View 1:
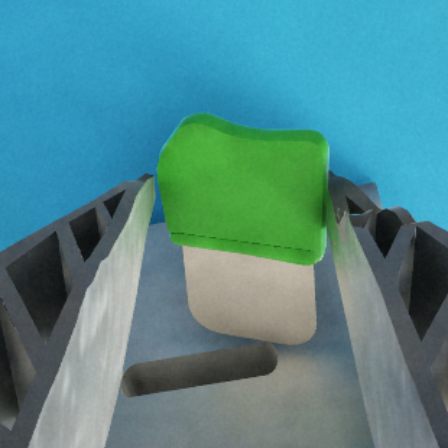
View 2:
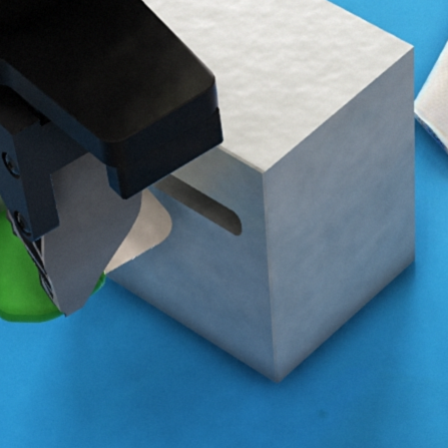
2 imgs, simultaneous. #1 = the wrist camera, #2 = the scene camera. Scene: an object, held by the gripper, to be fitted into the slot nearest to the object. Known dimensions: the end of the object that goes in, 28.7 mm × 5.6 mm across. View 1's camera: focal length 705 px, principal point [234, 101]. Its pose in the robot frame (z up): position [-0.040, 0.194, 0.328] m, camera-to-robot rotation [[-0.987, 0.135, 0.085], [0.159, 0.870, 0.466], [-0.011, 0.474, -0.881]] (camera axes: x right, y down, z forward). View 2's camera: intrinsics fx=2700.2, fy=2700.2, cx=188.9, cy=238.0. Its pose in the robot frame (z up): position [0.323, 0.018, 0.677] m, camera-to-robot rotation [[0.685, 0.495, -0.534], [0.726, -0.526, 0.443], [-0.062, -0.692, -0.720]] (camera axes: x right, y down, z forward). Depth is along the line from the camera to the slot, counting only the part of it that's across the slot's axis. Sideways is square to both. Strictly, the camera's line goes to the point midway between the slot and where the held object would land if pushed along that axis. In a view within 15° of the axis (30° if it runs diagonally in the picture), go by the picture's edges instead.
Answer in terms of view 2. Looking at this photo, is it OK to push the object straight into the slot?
No. Tilt the object's tail end 7.9° down in the image and 5.8° towards the camera, pivoting on its leading end. Roll it 15.7° counterclockwise, as seen from its tail end. Move the object 0.7 cm down in the image and 0.9 cm towards the camera. Then guide it straight in.
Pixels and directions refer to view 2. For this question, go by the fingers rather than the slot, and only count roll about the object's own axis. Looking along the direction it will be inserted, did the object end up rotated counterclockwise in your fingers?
No
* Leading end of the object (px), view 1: [252, 338]
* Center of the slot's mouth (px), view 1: [198, 369]
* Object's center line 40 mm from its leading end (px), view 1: [239, 163]
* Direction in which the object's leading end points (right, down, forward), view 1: [0.07, 0.88, 0.47]
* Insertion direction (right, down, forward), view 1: [0.24, 0.86, 0.46]
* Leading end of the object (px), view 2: [150, 191]
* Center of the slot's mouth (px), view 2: [191, 197]
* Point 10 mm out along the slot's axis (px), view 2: [162, 222]
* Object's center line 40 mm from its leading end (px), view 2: [11, 274]
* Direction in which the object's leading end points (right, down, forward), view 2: [0.79, -0.48, 0.39]
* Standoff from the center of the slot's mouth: 0.2 cm
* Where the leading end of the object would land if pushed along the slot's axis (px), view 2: [156, 186]
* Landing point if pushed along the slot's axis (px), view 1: [255, 346]
